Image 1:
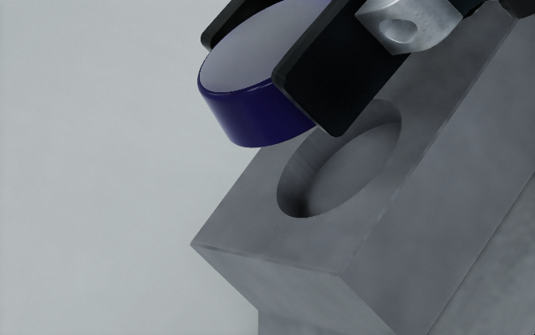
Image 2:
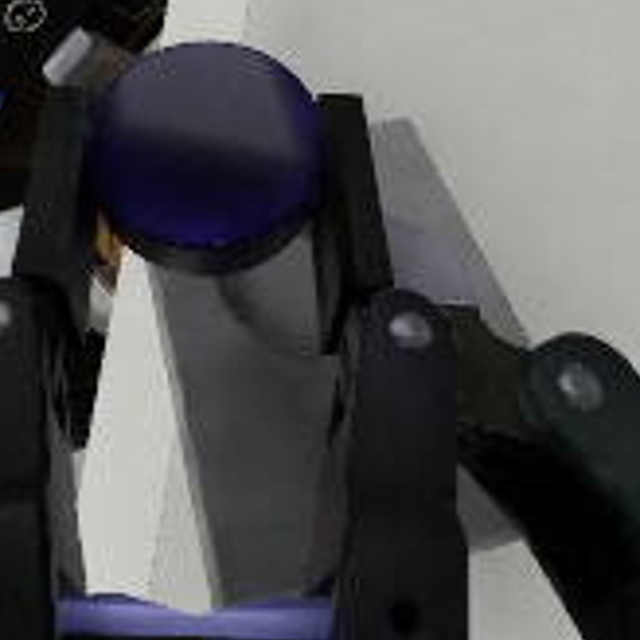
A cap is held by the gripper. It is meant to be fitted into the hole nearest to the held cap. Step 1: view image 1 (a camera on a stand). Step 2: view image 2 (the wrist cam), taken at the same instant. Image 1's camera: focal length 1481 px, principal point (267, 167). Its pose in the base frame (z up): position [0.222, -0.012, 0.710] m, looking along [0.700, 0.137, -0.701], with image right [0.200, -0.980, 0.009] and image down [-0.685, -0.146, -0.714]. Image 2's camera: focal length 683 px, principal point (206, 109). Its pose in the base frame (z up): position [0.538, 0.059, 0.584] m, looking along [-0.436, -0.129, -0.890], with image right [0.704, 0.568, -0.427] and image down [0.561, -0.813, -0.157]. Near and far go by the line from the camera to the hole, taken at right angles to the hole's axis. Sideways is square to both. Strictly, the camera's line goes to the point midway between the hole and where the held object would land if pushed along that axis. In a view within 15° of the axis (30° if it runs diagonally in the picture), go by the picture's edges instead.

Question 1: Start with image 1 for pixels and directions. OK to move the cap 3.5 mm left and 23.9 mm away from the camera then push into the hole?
Not yet. Swing the cap's rear end 9.6° left, pivoting on its leading end. Then make that move, and slide it straight in.
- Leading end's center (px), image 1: (297, 94)
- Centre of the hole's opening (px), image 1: (337, 157)
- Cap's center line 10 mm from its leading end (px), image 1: (277, 63)
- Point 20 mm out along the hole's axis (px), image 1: (291, 108)
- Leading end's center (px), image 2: (205, 172)
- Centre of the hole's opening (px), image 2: (307, 261)
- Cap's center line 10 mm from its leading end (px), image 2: (205, 147)
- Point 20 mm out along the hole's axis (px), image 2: (322, 214)
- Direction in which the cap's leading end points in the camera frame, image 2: [-0.01, 0.51, 0.86]
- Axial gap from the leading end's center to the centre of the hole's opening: 33.2 mm
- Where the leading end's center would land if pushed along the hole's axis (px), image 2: (199, 257)
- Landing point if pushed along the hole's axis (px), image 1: (377, 181)
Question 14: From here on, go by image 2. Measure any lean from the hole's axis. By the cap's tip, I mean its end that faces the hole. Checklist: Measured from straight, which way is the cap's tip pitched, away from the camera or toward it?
The tip is pitched 9.6° away from the camera.
